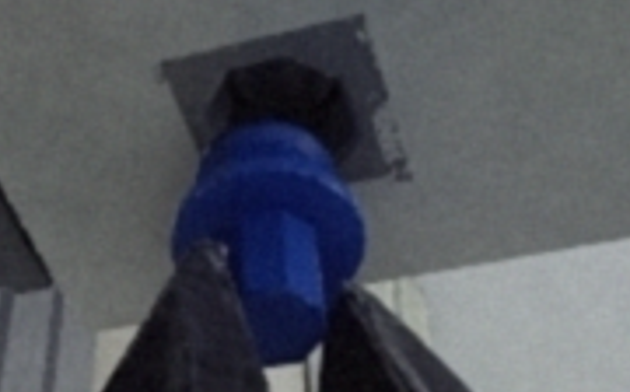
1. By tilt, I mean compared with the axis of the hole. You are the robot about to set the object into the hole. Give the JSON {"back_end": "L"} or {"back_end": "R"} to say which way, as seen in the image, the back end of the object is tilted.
{"back_end": "R"}
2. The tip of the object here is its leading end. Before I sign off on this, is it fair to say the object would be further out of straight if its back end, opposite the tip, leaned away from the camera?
No
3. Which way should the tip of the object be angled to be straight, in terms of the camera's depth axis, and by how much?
Toward the camera, 3.6°
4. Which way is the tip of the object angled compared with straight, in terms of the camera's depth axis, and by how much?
Away from the camera, 3.6°
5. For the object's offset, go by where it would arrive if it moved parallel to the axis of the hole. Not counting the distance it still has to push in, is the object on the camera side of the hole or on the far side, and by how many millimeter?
On the far side, 6 mm.
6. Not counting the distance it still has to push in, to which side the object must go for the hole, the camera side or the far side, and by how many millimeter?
To the camera side, 6 mm.
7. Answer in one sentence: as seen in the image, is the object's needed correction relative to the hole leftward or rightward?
Its needed correction is rightward.
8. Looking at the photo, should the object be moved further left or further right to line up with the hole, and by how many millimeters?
Further right, 1 mm
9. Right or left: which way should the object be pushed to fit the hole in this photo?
It should be pushed to the right.
